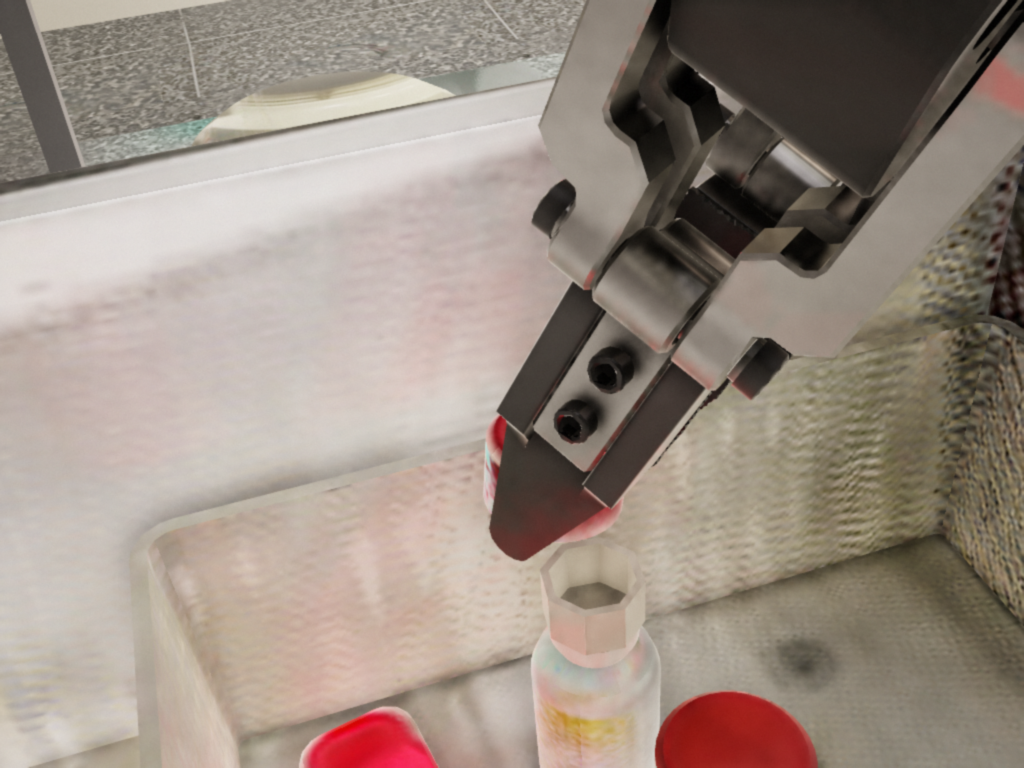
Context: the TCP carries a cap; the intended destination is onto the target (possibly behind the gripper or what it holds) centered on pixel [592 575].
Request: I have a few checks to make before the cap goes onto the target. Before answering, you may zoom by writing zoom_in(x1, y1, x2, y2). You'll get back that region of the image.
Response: zoom_in(360, 390, 670, 700)
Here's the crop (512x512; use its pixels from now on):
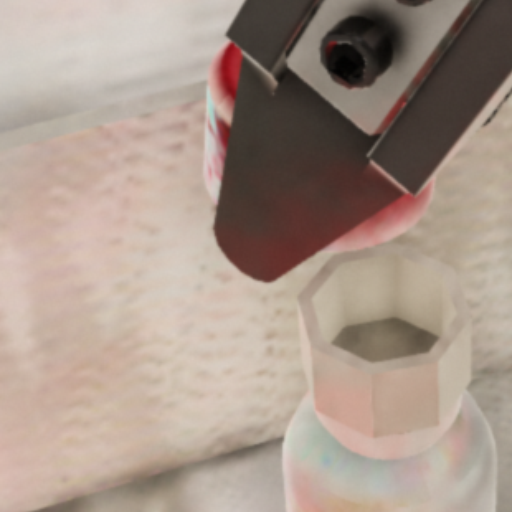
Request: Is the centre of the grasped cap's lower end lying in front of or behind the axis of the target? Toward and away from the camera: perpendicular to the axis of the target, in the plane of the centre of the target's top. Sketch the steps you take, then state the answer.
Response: Bottom at [318, 178], target at [384, 306]
Gap along the axis ≈ 14.1 mm
Pushed straight on, it lands at [324, 276]
Its miss has a component of 31.7 px away from the viewer
Scale that way ≈ 7.26 px/mm
Offset = 31.7 / 7.26 = 4.4 mm
So: Behind
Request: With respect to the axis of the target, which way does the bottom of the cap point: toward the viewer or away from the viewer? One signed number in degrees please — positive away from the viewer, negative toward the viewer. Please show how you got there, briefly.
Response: If it were straight, the cap would be seen about 46° from end-on
It's seen about 51° from end-on
Its tail end leans 51 - 46 = 5° away from the viewer, so its bottom points toward the viewer
So: -5
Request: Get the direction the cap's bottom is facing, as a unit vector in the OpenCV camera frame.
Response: [-0.06, 0.83, 0.55]
